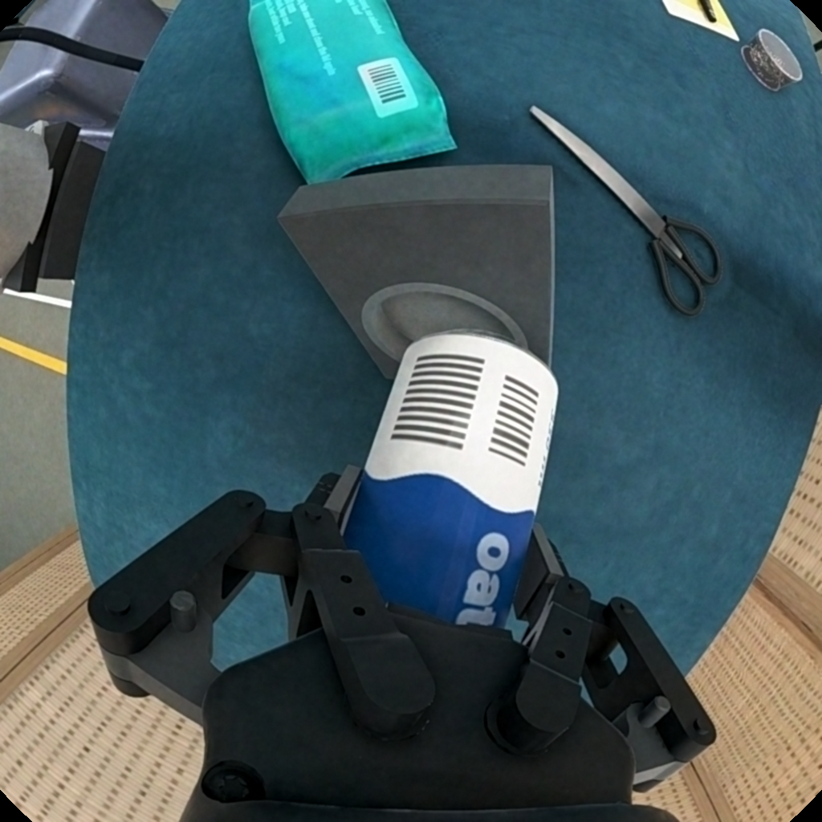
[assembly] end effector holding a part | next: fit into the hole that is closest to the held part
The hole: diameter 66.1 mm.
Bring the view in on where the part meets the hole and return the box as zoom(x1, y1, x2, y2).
zoom(200, 180, 660, 640)
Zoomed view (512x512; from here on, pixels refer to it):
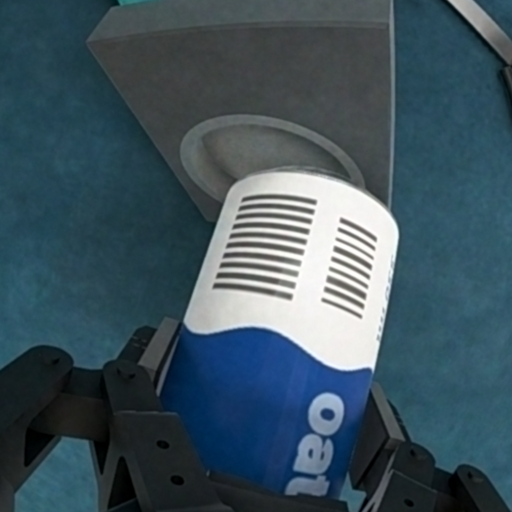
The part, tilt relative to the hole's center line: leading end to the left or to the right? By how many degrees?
right, 1°
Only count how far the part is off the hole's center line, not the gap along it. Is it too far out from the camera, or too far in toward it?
Too far in toward the camera, 4.1 mm.
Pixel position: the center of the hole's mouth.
(270, 179)
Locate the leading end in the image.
(315, 205)
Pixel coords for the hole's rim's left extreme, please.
(191, 159)
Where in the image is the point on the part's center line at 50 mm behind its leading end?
(282, 331)
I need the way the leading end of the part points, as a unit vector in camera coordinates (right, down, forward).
[0.29, -0.89, 0.34]
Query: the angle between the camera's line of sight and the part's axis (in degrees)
60°
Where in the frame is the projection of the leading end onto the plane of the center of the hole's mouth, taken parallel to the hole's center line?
(319, 186)
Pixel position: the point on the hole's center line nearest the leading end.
(265, 196)
